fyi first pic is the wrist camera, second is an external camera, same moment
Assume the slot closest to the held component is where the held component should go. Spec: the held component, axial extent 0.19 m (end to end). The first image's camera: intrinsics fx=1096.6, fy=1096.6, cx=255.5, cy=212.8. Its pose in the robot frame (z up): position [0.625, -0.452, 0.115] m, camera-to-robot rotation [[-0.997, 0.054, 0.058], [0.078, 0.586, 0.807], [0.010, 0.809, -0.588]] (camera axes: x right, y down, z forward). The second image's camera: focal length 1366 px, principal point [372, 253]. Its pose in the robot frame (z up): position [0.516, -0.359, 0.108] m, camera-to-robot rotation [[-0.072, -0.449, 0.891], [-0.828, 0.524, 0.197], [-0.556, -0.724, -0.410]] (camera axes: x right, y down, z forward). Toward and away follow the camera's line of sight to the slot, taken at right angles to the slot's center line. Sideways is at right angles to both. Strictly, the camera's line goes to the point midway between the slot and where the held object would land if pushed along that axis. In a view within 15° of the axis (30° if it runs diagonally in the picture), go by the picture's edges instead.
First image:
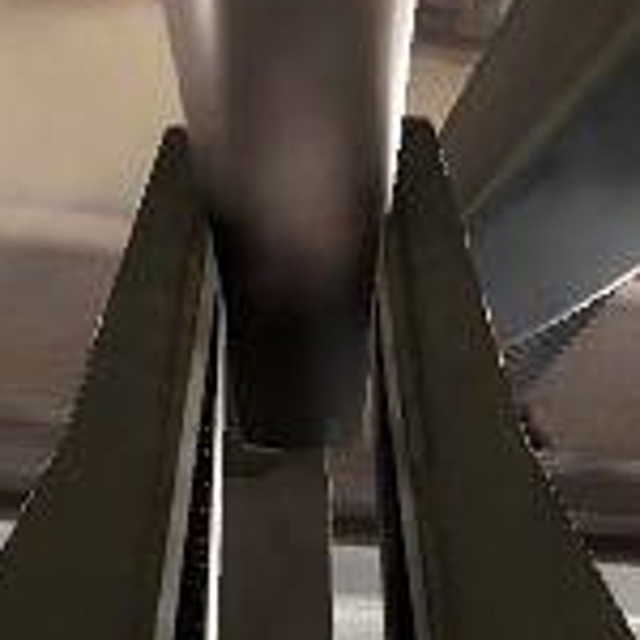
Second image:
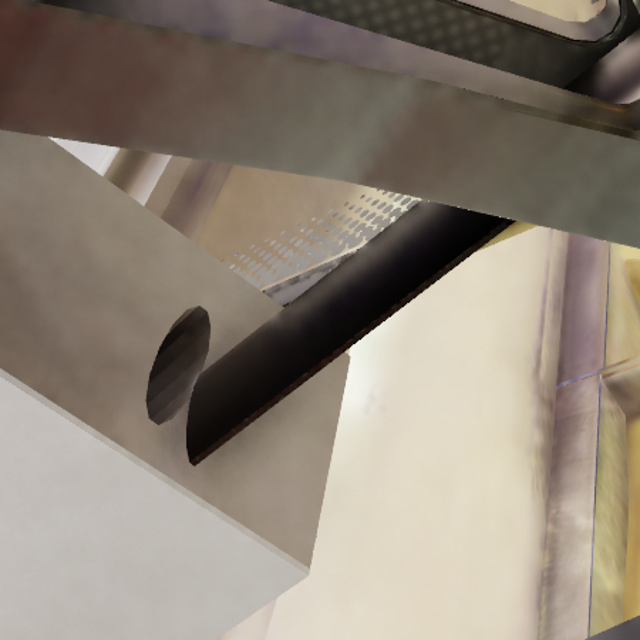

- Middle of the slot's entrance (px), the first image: [227, 457]
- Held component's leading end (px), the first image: [302, 439]
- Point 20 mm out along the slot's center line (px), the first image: [254, 432]
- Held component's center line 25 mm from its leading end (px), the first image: [300, 375]
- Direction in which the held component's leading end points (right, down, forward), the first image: [0.05, 0.49, 0.87]
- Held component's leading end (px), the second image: [199, 416]
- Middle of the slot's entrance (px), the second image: [179, 362]
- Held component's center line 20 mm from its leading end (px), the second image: [353, 296]
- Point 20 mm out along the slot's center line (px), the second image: [298, 257]
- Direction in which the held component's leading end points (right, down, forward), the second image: [-0.76, 0.59, 0.27]
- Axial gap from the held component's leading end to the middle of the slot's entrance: 4.5 mm
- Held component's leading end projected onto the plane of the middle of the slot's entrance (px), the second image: [173, 438]
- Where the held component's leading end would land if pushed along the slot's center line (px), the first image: [294, 444]
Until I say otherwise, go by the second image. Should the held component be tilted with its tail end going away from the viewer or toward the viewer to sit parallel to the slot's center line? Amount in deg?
16° toward
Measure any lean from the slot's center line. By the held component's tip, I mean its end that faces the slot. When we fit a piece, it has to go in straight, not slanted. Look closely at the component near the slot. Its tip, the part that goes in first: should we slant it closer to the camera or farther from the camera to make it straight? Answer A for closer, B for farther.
B
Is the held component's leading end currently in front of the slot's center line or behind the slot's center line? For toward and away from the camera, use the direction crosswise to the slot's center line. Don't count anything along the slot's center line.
In front
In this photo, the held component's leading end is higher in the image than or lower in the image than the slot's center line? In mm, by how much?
5.4 mm lower
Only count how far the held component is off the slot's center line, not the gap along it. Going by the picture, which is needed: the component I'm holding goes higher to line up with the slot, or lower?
higher
